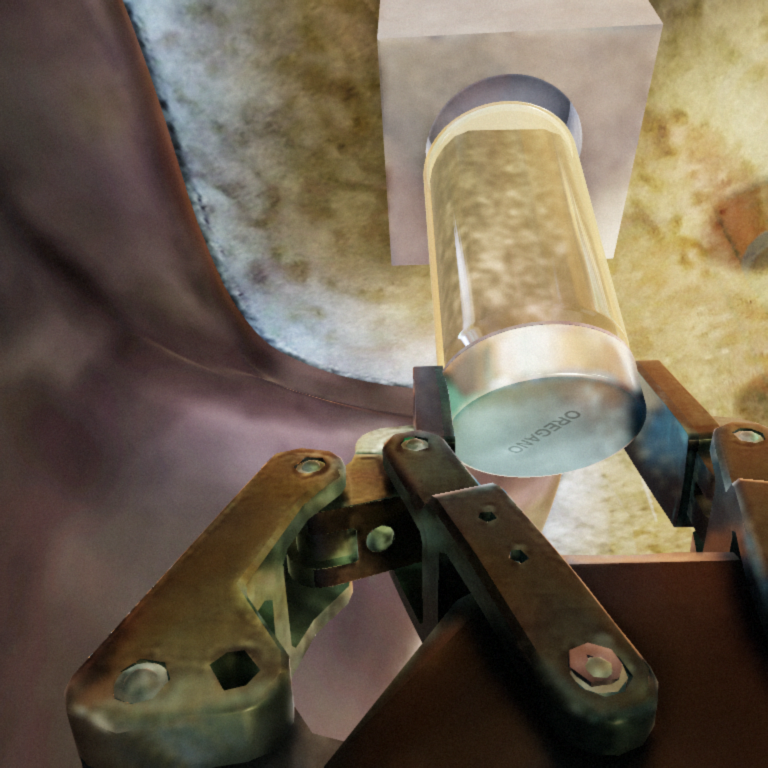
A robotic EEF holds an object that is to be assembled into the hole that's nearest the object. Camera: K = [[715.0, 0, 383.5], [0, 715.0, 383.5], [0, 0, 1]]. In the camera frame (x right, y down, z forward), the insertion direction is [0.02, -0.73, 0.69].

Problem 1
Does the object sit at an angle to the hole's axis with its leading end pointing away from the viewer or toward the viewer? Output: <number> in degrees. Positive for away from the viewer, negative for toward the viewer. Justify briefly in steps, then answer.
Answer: Leading end at [498, 163]
50 mm back along its center line: [519, 290]
If it were straight, that would be at [515, 269]
The difference has a component of 23.6 px away from the viewer
At about 3.13 px/mm, that's 23.6 / 3.13 = 7.5 mm
Its tail end leans asin(7.5 / 50) = 9° that way, so its leading end points toward the viewer
=> -9
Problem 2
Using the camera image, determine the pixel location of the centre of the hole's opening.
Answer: [503, 151]
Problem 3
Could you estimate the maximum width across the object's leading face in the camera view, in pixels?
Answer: 150 px
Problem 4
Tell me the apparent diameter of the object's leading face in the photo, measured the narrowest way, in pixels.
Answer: 117 px
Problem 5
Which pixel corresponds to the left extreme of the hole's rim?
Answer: [427, 168]
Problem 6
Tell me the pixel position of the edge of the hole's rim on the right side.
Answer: [582, 132]
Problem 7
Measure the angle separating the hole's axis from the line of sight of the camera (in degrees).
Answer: 30°
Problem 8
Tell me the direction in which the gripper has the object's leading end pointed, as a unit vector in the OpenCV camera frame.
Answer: [-0.02, -0.82, 0.57]
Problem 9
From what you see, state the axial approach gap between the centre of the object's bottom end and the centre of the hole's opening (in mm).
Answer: 7.0 mm
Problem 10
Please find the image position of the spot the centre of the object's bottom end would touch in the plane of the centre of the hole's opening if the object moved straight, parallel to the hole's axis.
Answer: [496, 151]
